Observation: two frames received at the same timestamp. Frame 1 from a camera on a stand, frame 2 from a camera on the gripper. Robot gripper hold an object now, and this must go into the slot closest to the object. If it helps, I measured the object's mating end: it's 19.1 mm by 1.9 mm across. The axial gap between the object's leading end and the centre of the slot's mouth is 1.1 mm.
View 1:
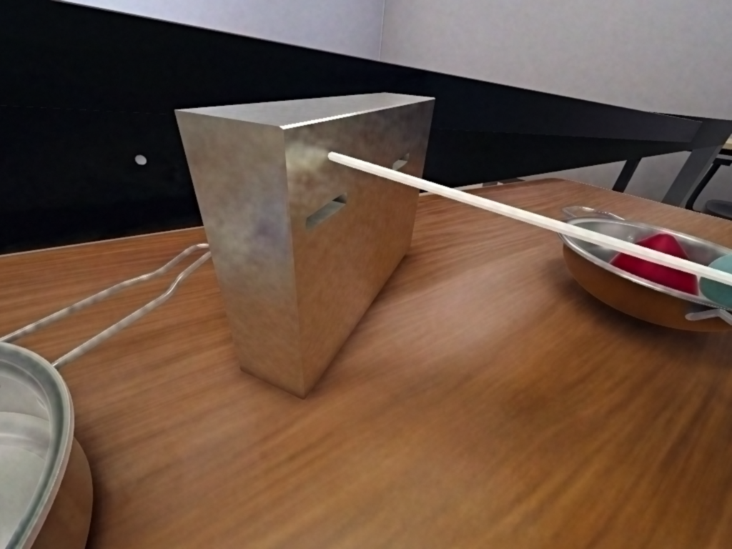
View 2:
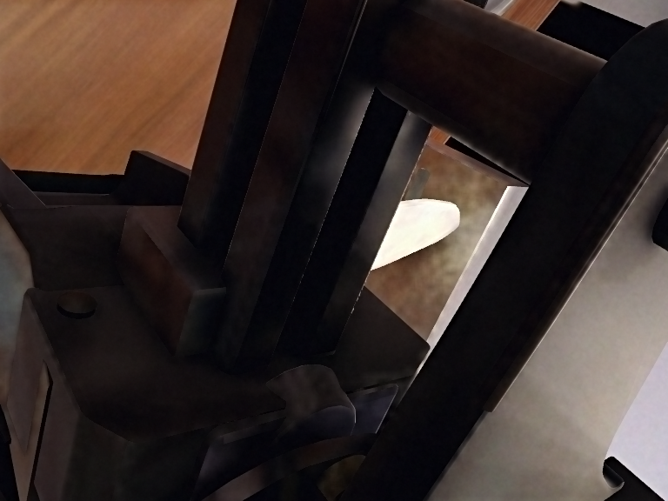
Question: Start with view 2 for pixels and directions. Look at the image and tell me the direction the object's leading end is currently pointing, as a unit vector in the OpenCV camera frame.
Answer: [0.66, -0.11, 0.75]

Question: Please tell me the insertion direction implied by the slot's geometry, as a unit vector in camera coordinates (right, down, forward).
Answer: [0.49, -0.07, 0.87]

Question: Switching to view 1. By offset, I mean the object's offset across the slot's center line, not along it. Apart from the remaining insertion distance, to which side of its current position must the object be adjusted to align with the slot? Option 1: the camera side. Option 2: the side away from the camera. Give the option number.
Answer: 2

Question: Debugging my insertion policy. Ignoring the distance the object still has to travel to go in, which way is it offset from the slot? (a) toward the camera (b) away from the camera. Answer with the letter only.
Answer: a

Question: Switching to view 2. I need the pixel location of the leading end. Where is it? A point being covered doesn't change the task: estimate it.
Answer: (455, 225)

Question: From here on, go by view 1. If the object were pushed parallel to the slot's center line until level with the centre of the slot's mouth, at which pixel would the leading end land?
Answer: (324, 154)

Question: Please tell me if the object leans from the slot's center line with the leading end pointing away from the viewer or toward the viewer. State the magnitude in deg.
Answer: 11 deg toward

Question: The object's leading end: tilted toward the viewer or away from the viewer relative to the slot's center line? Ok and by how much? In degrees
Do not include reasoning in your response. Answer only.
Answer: 11 deg toward

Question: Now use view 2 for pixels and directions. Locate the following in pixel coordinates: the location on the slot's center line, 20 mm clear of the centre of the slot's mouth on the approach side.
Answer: (376, 206)

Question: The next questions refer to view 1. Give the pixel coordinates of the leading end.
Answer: (329, 155)

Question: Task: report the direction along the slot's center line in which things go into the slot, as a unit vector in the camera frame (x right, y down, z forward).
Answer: [-0.91, -0.28, 0.30]

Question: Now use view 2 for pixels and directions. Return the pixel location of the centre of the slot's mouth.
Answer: (408, 205)

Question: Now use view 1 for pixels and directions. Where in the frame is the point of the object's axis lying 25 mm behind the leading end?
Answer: (433, 189)

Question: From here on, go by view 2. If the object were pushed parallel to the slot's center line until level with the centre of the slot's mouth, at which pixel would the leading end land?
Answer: (456, 225)

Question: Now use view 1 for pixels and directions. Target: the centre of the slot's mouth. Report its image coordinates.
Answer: (328, 210)

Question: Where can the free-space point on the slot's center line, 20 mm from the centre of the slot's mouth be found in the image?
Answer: (401, 228)

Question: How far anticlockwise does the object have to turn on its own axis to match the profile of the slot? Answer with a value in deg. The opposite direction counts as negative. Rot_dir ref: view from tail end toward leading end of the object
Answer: 19

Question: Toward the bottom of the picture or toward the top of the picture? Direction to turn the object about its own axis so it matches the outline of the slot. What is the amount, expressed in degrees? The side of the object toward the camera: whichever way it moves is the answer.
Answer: 19 deg down

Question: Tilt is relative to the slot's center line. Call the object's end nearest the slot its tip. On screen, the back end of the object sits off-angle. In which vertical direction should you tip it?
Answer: Up

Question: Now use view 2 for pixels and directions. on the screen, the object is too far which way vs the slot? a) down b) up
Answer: a

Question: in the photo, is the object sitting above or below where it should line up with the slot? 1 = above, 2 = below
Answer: 2
